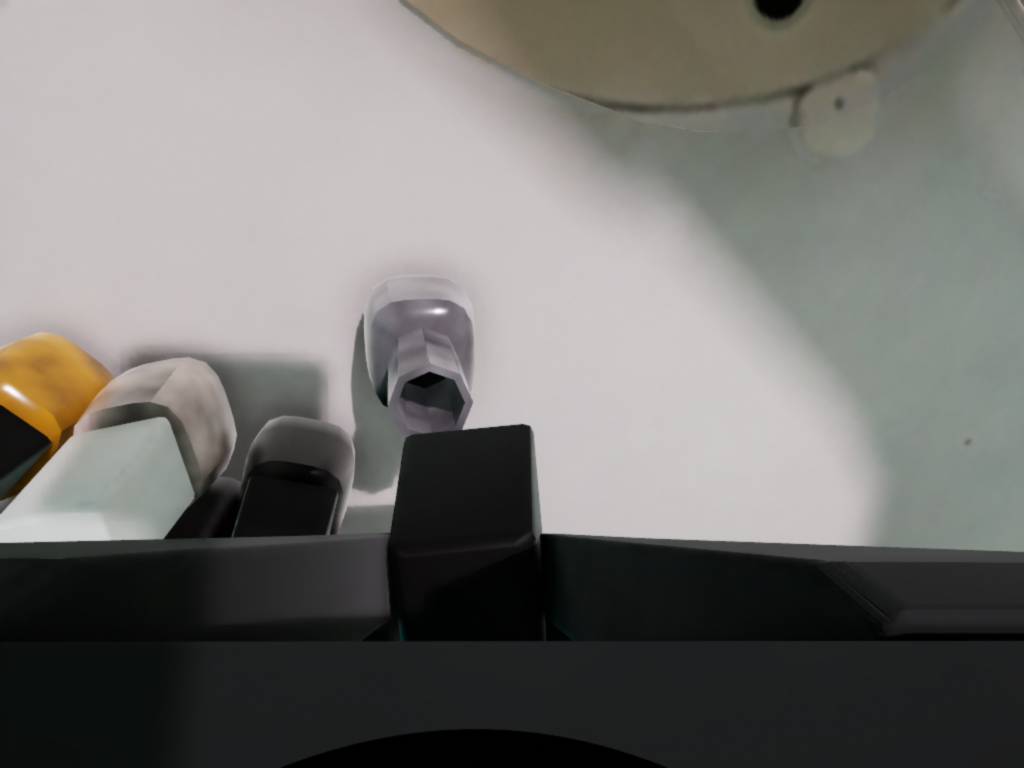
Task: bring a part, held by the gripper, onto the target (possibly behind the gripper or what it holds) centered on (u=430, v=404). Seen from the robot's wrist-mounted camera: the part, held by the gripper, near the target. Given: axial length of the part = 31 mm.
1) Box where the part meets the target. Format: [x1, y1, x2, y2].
[270, 300, 690, 720]
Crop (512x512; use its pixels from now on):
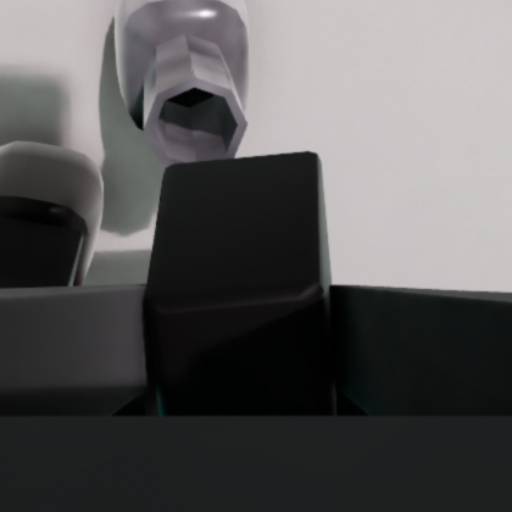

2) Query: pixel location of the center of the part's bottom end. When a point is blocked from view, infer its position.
(249, 230)

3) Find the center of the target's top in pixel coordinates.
(195, 127)

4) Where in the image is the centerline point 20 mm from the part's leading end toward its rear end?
(245, 312)

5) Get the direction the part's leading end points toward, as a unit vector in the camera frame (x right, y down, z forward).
[-0.03, -0.28, 0.96]

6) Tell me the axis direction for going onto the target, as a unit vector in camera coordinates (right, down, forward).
[-0.16, -0.30, 0.94]

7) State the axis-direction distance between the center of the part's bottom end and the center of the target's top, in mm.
22 mm

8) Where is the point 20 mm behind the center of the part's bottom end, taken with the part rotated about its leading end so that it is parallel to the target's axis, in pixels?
(270, 314)

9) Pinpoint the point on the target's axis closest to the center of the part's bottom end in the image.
(205, 185)

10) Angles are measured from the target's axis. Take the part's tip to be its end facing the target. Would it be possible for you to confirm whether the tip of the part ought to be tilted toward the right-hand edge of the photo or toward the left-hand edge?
It ought to be tilted toward the left-hand edge.

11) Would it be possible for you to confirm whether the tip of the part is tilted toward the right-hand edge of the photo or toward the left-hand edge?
It is tilted toward the right-hand edge.

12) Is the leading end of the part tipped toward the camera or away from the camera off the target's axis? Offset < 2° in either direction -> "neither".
away

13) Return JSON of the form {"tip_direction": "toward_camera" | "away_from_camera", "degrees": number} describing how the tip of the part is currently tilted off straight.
{"tip_direction": "away_from_camera", "degrees": 3}

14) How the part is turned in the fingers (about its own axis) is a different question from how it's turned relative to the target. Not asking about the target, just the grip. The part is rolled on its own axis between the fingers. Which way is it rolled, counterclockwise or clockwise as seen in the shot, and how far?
Counterclockwise, 7°

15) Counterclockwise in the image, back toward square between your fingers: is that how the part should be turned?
No

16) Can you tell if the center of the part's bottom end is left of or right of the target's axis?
right

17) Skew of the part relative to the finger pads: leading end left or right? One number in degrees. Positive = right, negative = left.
1

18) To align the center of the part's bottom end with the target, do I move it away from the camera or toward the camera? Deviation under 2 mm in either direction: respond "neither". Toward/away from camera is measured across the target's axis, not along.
toward
